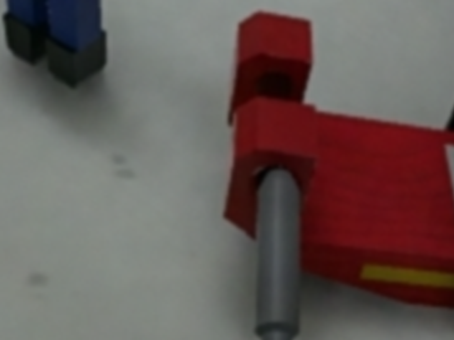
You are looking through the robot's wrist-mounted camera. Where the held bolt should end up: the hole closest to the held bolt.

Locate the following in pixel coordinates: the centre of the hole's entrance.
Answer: [274, 89]

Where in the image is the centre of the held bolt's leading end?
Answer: [279, 176]

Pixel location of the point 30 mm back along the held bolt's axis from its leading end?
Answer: [277, 310]

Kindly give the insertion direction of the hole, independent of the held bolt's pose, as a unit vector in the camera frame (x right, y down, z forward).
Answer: [-0.04, -0.84, 0.55]

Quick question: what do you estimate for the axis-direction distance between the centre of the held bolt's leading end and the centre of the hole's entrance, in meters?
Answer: 0.030 m

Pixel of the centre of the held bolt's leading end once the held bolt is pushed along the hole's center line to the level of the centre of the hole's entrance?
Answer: [277, 76]

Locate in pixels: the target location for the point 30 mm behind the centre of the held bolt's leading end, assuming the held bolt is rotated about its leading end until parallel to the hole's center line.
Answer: [280, 302]

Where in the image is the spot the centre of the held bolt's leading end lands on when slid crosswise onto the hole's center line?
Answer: [275, 188]

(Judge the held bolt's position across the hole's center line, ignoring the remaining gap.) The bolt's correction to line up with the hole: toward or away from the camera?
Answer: Away

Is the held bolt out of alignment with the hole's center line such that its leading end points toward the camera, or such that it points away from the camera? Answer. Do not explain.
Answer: toward

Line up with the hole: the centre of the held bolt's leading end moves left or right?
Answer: left

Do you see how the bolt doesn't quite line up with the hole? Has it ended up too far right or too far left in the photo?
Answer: It's ended up too far right.

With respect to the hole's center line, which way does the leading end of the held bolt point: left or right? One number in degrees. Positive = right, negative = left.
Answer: +1
